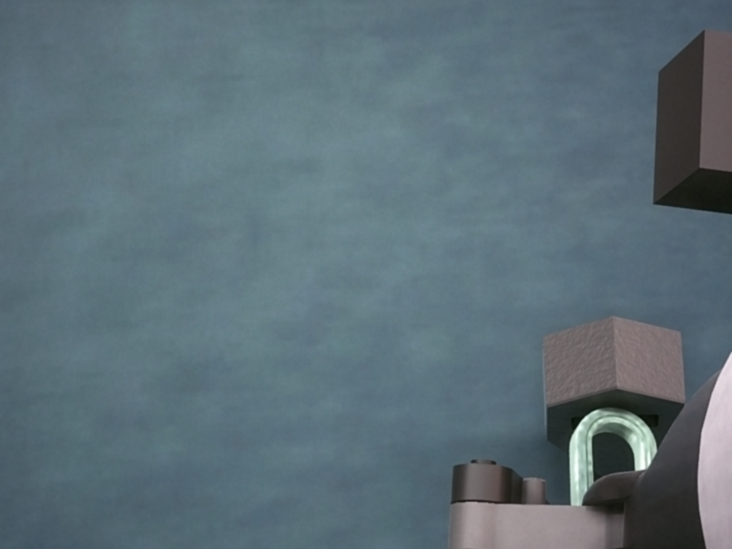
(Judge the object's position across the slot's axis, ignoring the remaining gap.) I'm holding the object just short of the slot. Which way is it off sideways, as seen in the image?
Left.
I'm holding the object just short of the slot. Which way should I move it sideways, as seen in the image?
Right.
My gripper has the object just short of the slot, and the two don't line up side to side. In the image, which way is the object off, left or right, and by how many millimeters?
Left, 0.7 mm
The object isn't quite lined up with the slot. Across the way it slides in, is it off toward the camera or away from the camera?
toward
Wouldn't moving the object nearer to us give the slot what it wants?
No
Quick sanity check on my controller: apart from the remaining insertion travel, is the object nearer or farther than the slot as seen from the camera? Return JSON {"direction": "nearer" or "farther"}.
{"direction": "nearer"}
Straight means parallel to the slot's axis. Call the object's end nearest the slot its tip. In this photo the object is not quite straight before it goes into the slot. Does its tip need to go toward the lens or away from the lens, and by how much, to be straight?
Toward the lens, 2.3°
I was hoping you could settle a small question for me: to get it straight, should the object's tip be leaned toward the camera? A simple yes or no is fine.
Yes
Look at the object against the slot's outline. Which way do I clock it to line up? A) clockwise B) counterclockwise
B
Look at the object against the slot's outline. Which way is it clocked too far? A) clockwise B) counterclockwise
A
